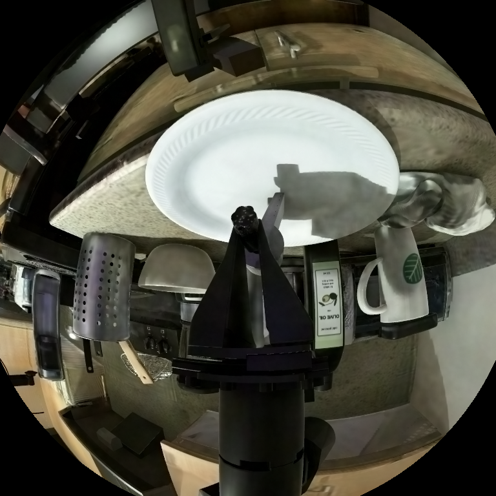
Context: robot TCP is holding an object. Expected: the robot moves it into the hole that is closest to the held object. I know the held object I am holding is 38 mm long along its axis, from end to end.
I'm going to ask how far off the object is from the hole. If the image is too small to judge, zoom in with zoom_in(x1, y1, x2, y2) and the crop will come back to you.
zoom_in(190, 180, 290, 280)
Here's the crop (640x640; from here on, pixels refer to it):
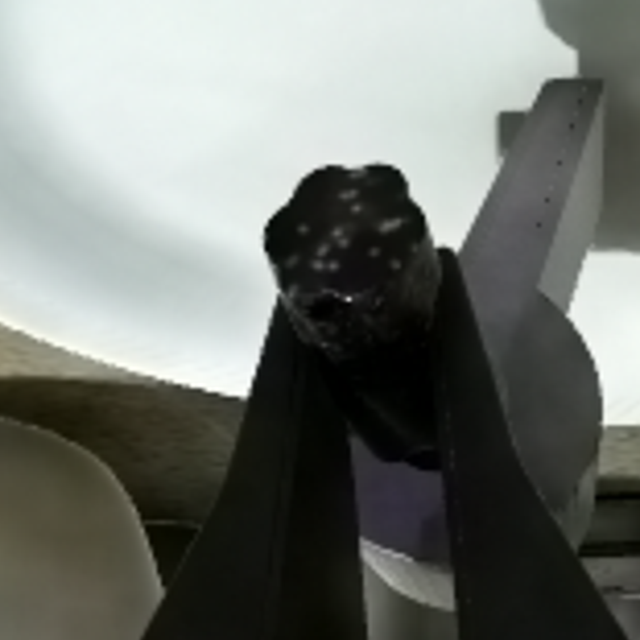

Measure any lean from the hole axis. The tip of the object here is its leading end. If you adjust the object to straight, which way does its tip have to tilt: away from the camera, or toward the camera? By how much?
Away from the camera, 6.1 degrees

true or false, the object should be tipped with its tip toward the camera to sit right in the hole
false
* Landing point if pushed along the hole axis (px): (416, 429)
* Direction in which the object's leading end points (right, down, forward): [0.18, 0.39, 0.90]
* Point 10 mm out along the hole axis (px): (436, 380)
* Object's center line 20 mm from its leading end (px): (376, 321)
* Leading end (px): (405, 401)
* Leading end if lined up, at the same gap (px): (435, 377)
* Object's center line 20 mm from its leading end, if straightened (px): (380, 339)
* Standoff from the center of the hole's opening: 11.1 mm
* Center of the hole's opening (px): (444, 407)
